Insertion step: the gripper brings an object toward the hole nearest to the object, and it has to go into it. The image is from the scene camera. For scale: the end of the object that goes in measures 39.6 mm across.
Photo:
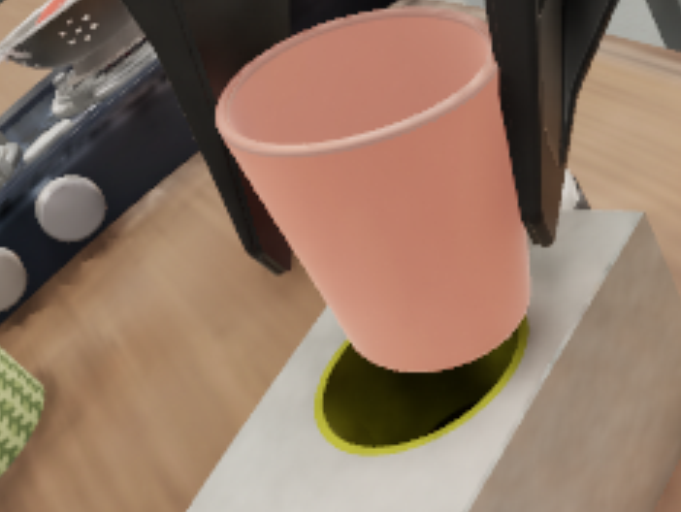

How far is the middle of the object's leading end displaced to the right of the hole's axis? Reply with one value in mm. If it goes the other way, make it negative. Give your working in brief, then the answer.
Bottom at [440, 313], hole at [417, 362]
Gap along the axis ≈ 6.7 mm
Pushed straight in, it lands at [456, 338]
Its miss has a component of 46.3 px to the right
Scale that way ≈ 5.45 px/mm
Offset = 46.3 / 5.45 = 8.5 mm
Answer: 8.5

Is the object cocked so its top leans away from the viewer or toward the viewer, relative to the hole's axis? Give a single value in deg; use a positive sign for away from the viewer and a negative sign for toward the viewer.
-7

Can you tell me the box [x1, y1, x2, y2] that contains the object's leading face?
[352, 255, 530, 377]

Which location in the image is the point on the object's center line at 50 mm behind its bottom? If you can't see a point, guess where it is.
[360, 76]

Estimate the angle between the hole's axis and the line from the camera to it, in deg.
54 degrees

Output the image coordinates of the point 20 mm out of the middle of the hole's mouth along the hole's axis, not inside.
[362, 286]

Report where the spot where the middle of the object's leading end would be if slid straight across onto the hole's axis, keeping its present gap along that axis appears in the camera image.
[399, 337]
